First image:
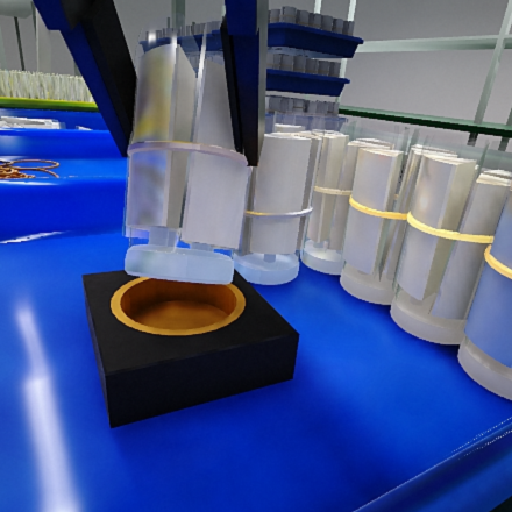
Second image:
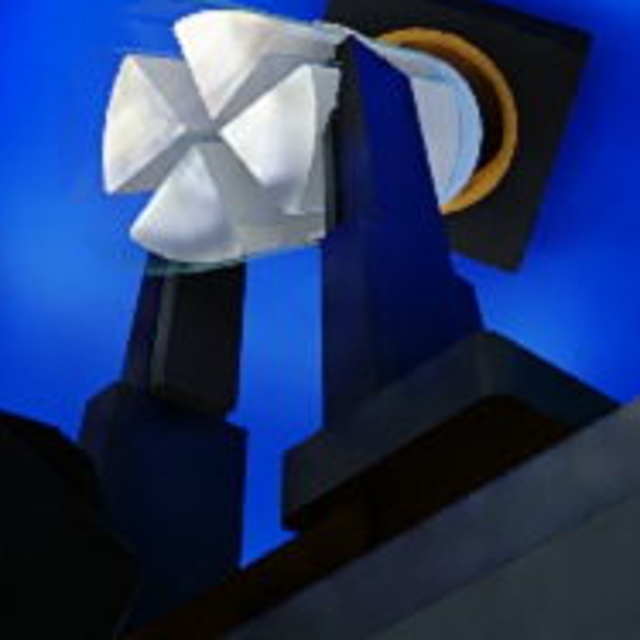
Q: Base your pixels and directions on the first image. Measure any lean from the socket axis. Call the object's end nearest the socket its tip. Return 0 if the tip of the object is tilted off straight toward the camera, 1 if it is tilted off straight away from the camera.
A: 0
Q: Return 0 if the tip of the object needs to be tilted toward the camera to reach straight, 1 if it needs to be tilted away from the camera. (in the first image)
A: 1
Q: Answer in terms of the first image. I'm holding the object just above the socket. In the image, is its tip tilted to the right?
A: No
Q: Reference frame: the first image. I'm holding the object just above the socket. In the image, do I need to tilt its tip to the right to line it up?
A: Yes
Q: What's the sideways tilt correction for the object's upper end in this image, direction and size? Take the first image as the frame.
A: Left, 6°
